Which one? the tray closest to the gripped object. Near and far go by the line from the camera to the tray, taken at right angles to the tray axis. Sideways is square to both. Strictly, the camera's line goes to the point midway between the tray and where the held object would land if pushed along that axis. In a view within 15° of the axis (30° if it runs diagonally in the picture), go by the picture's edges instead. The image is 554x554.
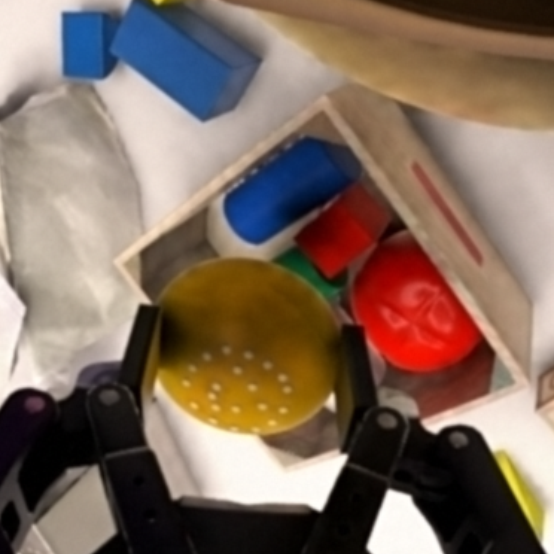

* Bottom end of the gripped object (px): (246, 341)
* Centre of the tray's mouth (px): (301, 322)
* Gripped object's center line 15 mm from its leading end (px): (237, 366)
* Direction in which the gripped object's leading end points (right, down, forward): [0.10, -0.34, 0.94]
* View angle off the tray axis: 37.9 degrees
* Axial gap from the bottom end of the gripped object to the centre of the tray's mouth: 3.57 cm
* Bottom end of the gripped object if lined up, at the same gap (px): (263, 372)
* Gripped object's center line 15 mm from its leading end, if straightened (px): (226, 365)
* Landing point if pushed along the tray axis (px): (287, 294)
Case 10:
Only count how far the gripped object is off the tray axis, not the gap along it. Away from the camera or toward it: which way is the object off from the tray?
toward
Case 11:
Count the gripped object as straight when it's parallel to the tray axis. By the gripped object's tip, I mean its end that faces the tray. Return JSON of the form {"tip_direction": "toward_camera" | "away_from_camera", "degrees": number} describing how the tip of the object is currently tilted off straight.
{"tip_direction": "away_from_camera", "degrees": 9.0}
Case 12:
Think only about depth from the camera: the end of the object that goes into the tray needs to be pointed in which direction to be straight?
Toward the camera
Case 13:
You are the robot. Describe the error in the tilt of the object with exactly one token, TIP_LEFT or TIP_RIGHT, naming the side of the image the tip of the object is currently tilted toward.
TIP_LEFT
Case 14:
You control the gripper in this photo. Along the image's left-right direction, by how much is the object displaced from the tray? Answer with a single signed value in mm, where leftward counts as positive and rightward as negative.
+11.2 mm
